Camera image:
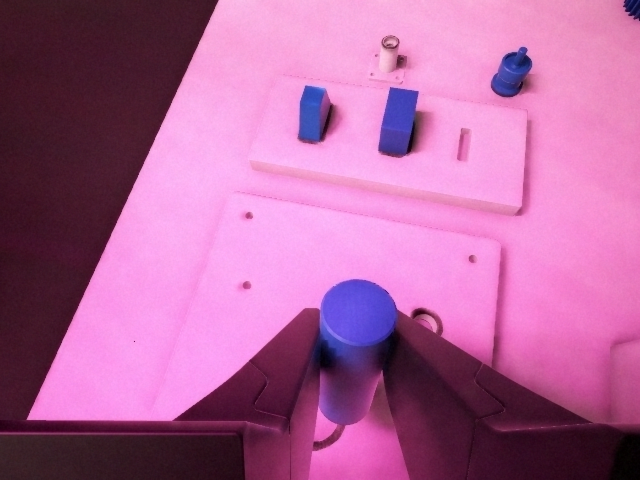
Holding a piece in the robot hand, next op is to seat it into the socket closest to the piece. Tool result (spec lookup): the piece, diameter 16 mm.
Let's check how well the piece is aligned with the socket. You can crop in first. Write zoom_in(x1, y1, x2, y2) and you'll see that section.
zoom_in(230, 240, 470, 480)
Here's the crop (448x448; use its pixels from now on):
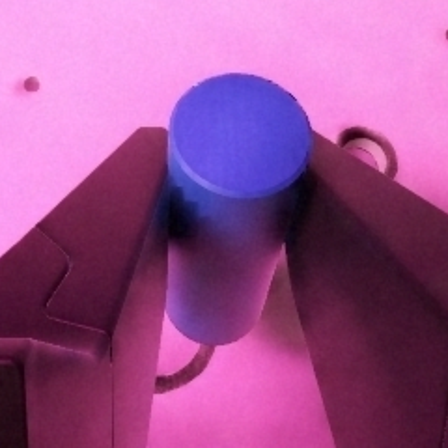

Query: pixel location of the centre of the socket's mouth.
(156, 324)

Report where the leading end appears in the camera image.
(212, 294)

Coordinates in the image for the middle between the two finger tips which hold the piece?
(215, 164)

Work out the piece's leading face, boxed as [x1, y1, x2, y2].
[162, 245, 263, 347]

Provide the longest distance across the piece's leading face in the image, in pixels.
104

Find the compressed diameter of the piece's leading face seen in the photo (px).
99

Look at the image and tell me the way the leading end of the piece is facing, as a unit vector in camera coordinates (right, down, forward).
[-0.02, 0.65, 0.76]

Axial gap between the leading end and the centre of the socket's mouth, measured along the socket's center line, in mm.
Can't tell exactly from nearly end-on: about 15 to 32 mm. A look from the side would settle it.

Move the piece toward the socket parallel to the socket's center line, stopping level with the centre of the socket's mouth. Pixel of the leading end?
(212, 298)

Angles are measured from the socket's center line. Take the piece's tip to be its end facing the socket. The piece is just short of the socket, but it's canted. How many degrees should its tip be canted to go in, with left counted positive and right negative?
-4°

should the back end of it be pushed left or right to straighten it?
left

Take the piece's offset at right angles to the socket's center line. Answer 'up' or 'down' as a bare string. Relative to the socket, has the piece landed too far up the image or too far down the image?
up

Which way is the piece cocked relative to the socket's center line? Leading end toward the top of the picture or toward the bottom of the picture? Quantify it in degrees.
18° down

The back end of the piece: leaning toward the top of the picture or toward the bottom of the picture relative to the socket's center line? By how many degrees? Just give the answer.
18° up
